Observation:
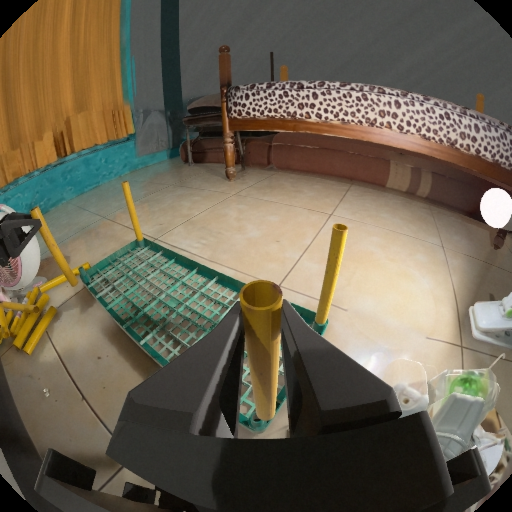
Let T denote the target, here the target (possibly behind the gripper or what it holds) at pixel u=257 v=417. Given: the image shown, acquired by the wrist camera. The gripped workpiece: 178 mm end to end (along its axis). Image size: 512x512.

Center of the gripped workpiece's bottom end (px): [265, 412]
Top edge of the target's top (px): [257, 411]
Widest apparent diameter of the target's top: 13 px
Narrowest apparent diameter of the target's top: 12 px
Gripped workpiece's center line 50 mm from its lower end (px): [265, 396]
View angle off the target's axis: 15 degrees
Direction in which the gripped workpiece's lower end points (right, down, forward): [0.04, 0.82, 0.57]
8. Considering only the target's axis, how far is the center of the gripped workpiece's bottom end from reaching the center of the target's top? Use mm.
Hard to tell from this far: about 20 to 51 mm. A closer look would settle it.
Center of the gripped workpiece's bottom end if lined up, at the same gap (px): [256, 409]
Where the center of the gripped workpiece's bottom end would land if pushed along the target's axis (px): [265, 419]
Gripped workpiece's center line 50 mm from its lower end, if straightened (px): [266, 397]
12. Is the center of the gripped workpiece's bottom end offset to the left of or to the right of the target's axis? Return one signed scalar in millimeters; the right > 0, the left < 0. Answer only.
10
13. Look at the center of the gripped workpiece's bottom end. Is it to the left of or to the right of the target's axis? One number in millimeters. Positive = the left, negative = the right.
-10
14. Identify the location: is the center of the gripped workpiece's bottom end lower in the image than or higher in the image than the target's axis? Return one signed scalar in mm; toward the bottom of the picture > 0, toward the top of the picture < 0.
4
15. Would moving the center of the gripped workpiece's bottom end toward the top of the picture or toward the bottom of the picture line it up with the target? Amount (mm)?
Up, 4 mm
